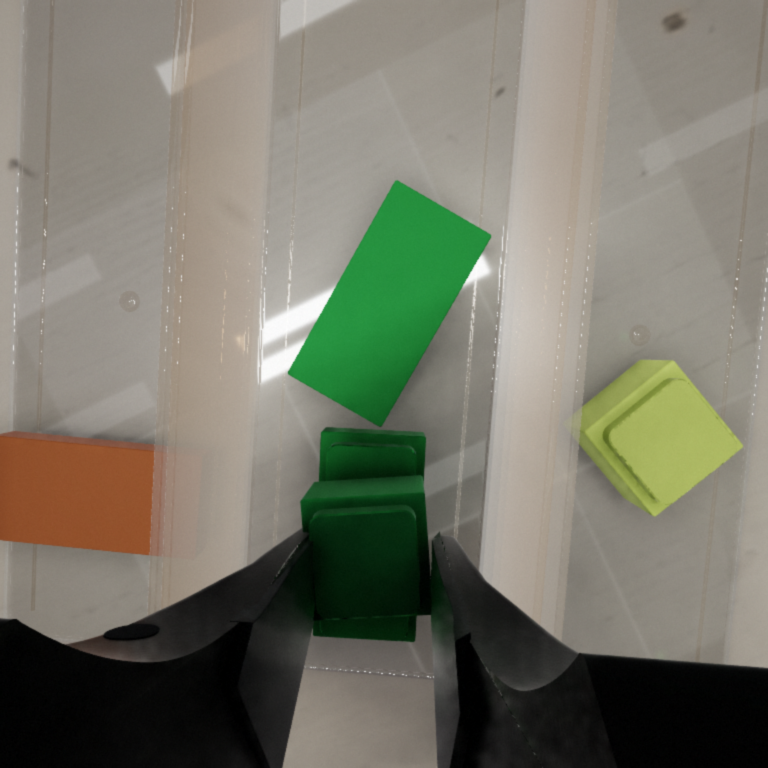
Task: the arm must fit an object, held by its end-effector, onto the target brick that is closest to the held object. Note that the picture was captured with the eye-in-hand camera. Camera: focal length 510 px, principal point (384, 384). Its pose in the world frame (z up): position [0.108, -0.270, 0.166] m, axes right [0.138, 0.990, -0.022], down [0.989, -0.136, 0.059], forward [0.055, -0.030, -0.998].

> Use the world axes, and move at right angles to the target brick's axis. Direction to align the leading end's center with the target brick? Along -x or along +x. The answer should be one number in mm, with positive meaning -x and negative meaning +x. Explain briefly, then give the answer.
Move right ≈ -0.7 mm, along [0.27, 0.96, 0.00]
Move farther from the camera ≈ 4.3 mm, along [0.96, -0.27, 0.00]
x: -0.7 × 0.27 + 4.3 × 0.96 = 3.9 mm
Answer: -3.9
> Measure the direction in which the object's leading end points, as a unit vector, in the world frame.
[0.01, 0.02, -1.00]
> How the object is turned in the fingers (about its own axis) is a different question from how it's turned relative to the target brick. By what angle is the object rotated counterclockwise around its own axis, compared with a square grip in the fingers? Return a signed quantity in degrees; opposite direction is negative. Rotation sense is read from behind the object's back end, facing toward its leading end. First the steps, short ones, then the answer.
Across its leading end, its midline runs from (317, 535) to (426, 528)
Square in the fingers, that would run from (317, 529) to (426, 534)
So it's rolled about 6° counterclockwise
Answer: 6
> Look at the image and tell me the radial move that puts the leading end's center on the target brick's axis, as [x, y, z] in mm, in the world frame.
[3.9, -1.8, 0.0]
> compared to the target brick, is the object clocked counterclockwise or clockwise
counterclockwise
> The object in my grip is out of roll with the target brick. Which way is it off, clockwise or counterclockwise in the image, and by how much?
Counterclockwise, by 7°.
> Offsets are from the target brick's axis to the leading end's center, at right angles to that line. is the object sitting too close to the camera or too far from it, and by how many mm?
too close to the camera, 4.3 mm
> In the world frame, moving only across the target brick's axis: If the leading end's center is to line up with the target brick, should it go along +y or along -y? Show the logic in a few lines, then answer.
Move right ≈ -0.7 mm, along [0.27, 0.96, 0.00]
Move farther from the camera ≈ 4.3 mm, along [0.96, -0.27, 0.00]
y: -0.7 × 0.96 + 4.3 × -0.27 = -1.8 mm
Answer: -y
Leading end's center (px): (371, 532)
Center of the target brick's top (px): (367, 544)
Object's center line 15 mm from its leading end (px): (367, 551)
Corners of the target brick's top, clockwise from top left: (326, 443), (418, 447), (407, 643), (318, 637)
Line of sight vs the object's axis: 20°
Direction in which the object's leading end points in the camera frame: [0.04, -0.06, 1.00]
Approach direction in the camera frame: [0.02, -0.06, 1.00]
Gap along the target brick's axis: 1.3 mm
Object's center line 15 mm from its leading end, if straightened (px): (368, 551)
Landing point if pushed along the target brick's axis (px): (371, 530)
